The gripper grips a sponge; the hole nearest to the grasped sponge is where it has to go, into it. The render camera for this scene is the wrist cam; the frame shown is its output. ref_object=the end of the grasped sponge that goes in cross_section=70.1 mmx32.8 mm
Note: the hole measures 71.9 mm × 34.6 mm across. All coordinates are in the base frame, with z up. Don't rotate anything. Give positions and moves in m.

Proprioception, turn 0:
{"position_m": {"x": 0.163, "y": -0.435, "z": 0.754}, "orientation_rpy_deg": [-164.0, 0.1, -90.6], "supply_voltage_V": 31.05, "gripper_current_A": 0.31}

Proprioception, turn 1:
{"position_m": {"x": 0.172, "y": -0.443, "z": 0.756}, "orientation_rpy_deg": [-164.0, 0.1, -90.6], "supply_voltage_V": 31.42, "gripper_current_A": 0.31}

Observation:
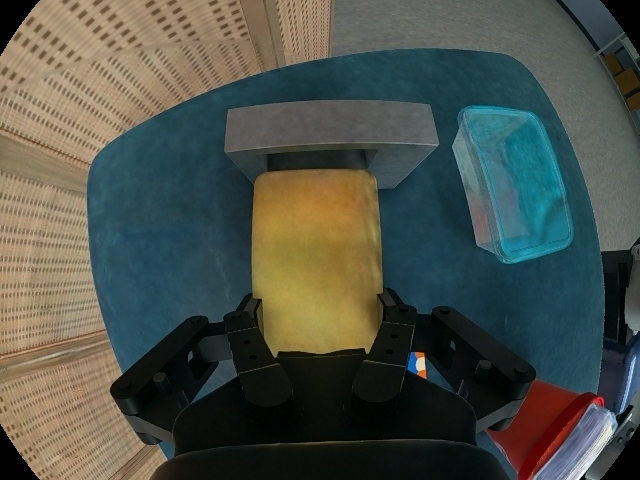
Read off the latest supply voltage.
31.42 V
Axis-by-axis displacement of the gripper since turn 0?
{"x": 0.009, "y": -0.008, "z": 0.002}
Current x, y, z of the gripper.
{"x": 0.172, "y": -0.443, "z": 0.756}
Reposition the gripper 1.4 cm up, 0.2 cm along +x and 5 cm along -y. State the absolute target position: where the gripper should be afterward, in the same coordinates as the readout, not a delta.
{"x": 0.174, "y": -0.493, "z": 0.770}
